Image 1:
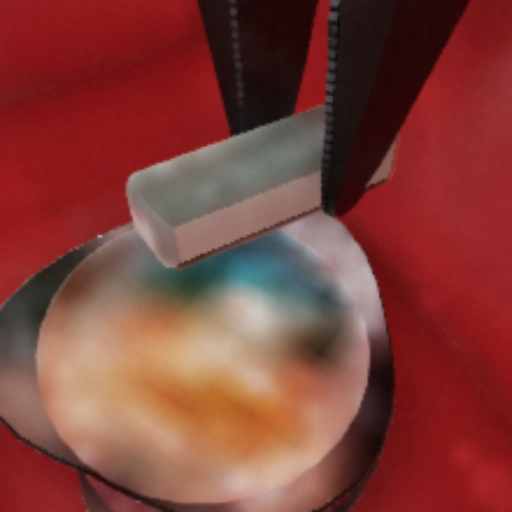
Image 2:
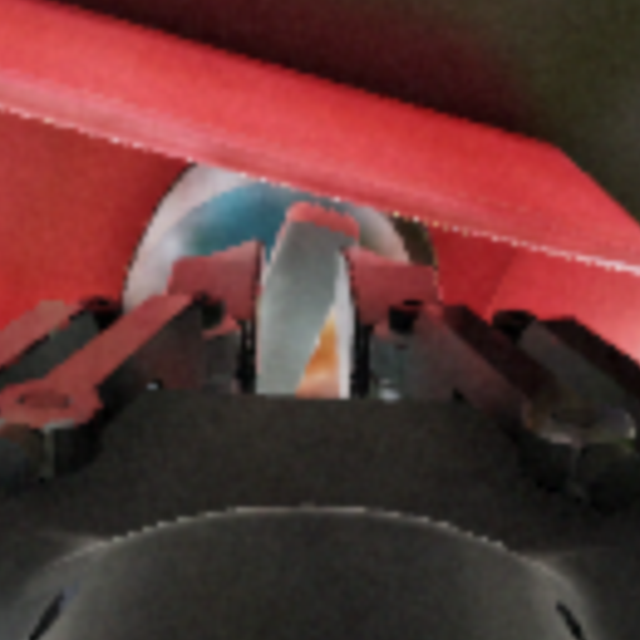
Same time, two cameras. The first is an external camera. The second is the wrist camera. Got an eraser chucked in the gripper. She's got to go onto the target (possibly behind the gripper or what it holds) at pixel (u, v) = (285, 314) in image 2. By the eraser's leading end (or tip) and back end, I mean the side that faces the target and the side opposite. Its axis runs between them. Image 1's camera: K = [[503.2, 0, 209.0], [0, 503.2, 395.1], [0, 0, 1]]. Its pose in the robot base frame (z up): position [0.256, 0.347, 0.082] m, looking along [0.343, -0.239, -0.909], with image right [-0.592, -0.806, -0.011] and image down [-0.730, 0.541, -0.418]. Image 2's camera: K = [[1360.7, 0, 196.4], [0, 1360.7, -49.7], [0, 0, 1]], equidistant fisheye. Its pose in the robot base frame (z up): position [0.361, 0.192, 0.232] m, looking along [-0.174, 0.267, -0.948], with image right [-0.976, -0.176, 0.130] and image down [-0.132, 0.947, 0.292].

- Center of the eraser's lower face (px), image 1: [265, 209]
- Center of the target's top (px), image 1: [208, 335]
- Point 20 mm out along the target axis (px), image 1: [205, 249]
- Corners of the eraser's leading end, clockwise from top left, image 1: [134, 233], [343, 151], [395, 185], [169, 280]
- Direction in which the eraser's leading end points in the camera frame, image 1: [0.11, 0.60, 0.79]
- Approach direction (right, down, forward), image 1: [0.01, 0.42, 0.91]
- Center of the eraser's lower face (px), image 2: [293, 293]
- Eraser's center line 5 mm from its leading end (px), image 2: [292, 305]
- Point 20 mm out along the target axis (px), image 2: [306, 372]
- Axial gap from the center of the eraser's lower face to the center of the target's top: 14.9 mm
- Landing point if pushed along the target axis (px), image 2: [278, 252]
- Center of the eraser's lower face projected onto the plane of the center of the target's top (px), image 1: [257, 276]
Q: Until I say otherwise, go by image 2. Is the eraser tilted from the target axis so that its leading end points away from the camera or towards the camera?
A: Away
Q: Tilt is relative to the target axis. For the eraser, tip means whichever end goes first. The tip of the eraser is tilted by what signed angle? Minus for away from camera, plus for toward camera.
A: -9°
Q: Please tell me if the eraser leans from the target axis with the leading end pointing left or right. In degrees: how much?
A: Right, 10°
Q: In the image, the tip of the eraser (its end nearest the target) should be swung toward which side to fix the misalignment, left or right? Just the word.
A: left
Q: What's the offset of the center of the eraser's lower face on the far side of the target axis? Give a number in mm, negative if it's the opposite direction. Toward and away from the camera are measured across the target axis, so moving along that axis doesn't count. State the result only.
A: -14.0
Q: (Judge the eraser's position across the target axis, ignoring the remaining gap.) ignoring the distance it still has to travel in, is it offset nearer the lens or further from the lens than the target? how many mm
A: nearer the lens, 14.0 mm
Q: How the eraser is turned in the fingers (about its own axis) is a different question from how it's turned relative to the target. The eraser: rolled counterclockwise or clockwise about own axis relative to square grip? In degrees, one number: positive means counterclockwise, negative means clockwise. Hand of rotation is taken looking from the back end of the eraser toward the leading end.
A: -18
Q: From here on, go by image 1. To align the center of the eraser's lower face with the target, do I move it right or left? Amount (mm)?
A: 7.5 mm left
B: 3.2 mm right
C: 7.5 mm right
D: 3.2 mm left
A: A
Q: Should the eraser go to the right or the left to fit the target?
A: It should go to the left.
